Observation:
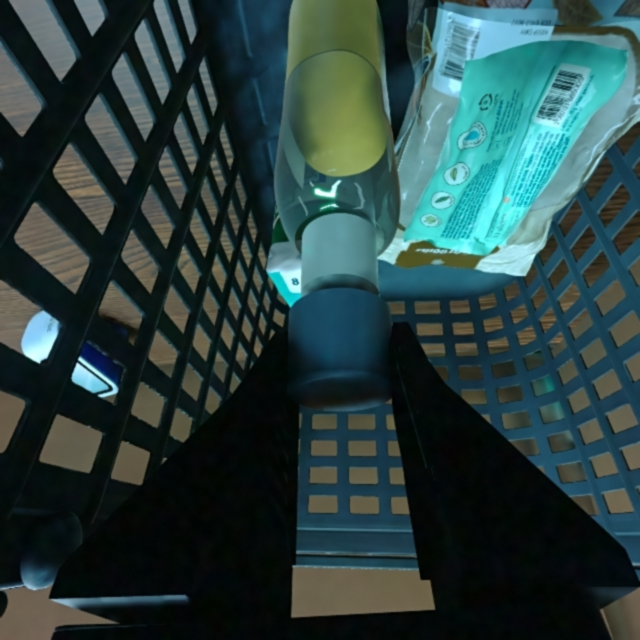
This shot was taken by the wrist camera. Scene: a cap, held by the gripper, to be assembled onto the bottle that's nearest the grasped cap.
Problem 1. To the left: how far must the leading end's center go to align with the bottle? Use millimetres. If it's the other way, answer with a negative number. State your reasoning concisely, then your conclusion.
Leading end at (339, 316), bottle at (339, 298)
Gap along the axis ≈ 8.6 mm
Pushed straight on, it lands at (339, 293)
Its miss has a component of 0.2 px to the left
Scale that way ≈ 3.02 px/mm
Offset = 0.2 / 3.02 = 0.1 mm
Final answer: -0.1
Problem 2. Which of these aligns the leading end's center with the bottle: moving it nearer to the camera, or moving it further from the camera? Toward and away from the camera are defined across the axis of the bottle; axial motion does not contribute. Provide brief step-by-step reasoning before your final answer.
Leading end at (339, 316), bottle at (339, 298)
Gap along the axis ≈ 8.6 mm
Pushed straight on, it lands at (339, 293)
Its miss has a component of 5.2 px nearer to the camera
Scale that way ≈ 1.61 px/mm
Offset = 5.2 / 1.61 = 3.2 mm
Final answer: Further
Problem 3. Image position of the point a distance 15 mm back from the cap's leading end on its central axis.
(340, 359)
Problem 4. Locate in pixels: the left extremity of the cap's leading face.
(289, 317)
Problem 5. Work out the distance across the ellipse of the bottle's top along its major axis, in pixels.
79
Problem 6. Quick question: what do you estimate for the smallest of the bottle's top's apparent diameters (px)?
42
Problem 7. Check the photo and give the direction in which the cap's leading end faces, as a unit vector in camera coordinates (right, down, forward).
[0.00, -0.87, 0.50]
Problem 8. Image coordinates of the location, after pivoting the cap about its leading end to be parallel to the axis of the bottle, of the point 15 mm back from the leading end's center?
(339, 360)
